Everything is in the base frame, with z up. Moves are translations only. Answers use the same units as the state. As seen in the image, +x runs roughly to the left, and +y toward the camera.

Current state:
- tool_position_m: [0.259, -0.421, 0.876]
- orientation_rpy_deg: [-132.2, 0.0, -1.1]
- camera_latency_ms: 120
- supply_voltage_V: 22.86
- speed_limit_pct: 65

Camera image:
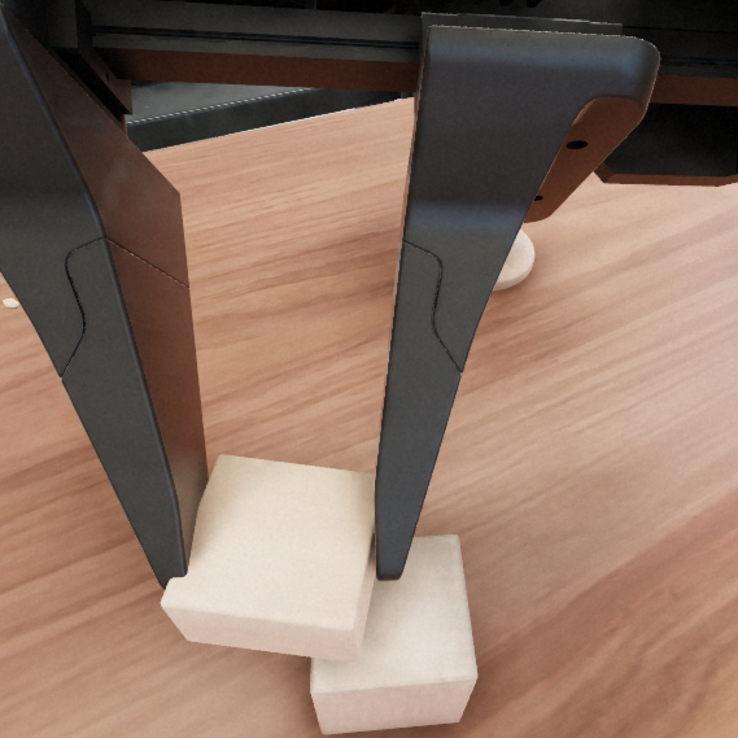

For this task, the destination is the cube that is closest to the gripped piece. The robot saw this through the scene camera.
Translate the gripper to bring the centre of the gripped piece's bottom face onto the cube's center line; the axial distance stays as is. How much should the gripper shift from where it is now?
[-0.017, 0.005, 0.000]
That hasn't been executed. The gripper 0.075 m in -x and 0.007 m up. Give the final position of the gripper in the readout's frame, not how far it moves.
[0.184, -0.421, 0.883]
